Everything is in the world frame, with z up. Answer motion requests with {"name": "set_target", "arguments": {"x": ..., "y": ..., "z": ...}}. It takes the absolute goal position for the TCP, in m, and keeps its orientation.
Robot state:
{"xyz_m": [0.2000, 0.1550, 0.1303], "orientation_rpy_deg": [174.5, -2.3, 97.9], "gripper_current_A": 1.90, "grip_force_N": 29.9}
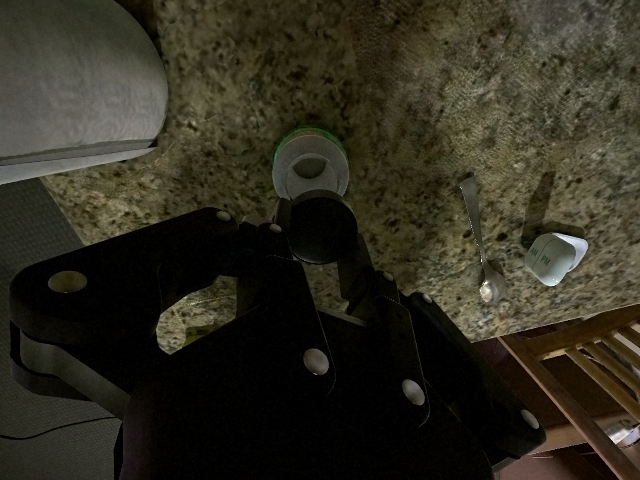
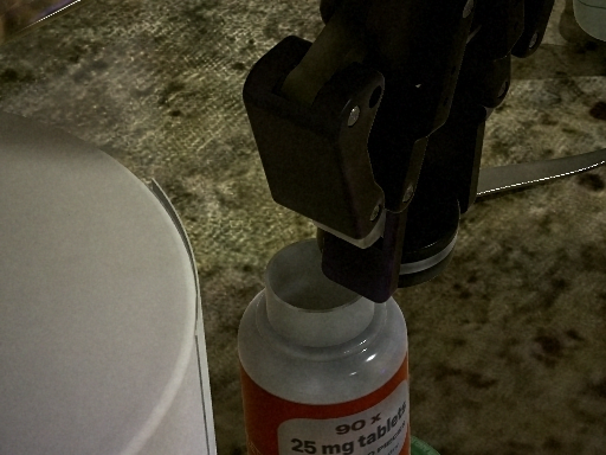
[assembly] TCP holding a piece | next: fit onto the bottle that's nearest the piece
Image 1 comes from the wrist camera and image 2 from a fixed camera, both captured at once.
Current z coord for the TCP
0.1303 m
